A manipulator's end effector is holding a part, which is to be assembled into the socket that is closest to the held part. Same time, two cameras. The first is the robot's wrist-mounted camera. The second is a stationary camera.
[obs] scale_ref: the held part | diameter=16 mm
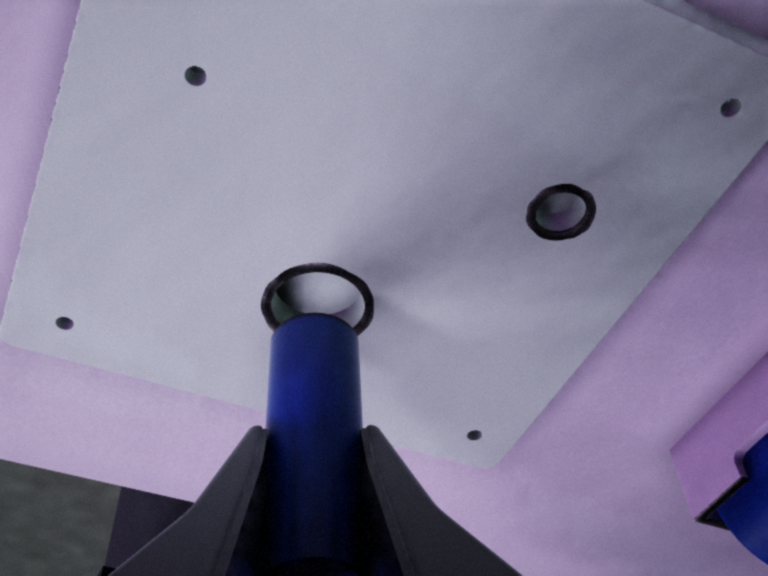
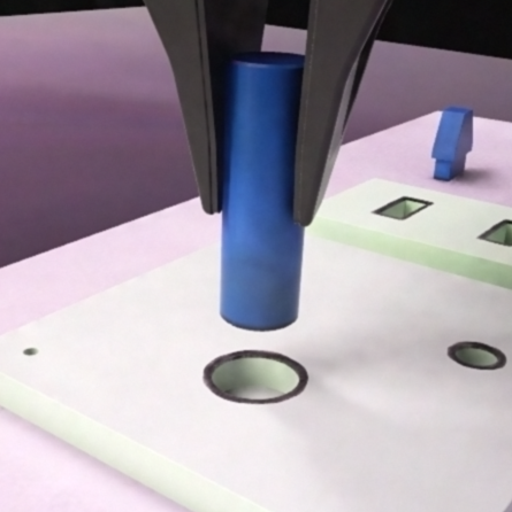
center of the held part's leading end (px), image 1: (314, 343)
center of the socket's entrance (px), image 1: (318, 308)
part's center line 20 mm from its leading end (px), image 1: (314, 428)
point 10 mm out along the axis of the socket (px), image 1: (317, 344)
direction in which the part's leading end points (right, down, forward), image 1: [-0.05, -0.65, 0.76]
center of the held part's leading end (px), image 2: (258, 314)
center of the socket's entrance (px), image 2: (255, 376)
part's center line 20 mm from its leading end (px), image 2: (263, 220)
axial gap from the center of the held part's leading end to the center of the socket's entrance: 12.7 mm
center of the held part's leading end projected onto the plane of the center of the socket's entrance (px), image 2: (257, 369)
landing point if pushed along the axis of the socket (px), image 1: (315, 296)

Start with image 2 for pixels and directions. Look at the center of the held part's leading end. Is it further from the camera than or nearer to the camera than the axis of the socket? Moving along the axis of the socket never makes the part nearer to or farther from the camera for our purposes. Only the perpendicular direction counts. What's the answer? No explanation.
further

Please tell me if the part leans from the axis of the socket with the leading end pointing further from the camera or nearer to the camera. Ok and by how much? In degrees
0°

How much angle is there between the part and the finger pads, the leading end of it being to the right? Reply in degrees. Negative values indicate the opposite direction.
0

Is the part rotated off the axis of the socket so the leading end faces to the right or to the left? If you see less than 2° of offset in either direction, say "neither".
neither
